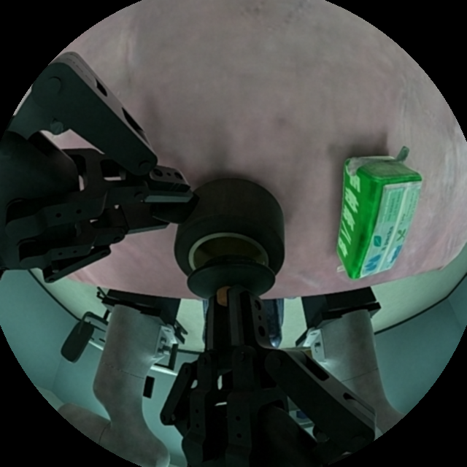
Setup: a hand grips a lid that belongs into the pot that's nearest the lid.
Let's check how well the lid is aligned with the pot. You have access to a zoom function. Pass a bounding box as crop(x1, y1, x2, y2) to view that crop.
crop(160, 190, 300, 330)
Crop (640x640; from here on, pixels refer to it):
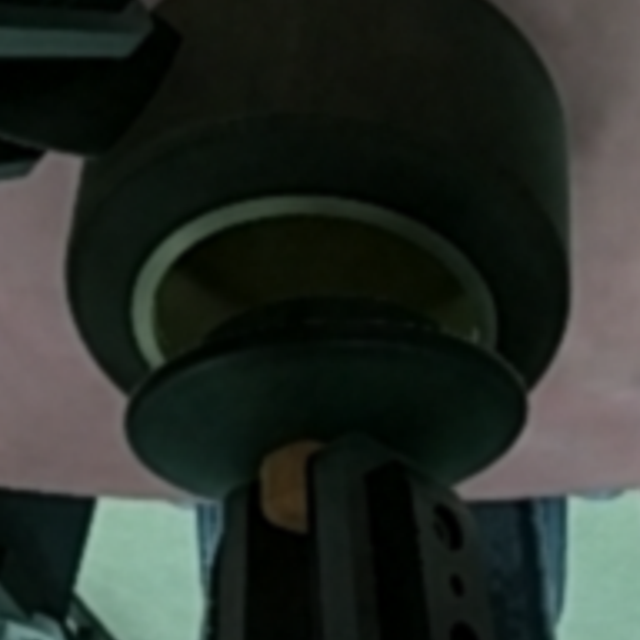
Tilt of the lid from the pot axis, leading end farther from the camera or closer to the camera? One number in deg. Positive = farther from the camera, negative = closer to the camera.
-9.2
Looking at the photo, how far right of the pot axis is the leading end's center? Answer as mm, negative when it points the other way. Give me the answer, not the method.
+2.2
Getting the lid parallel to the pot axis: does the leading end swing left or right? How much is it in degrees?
6.7 degrees right
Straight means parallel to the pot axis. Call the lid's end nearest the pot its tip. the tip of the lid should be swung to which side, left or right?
right
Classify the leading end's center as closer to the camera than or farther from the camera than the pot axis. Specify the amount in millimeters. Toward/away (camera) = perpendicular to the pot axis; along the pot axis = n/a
0.3 mm closer
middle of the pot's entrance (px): (312, 341)
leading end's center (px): (323, 370)
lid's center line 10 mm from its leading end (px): (326, 426)
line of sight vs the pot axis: 48.3 degrees
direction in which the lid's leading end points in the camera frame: [-0.06, -0.74, 0.67]
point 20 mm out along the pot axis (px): (303, 441)
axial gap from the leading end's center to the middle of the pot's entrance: 6.2 mm
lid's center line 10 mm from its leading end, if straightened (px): (319, 420)
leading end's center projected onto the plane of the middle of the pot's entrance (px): (325, 341)
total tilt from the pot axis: 11.4 degrees
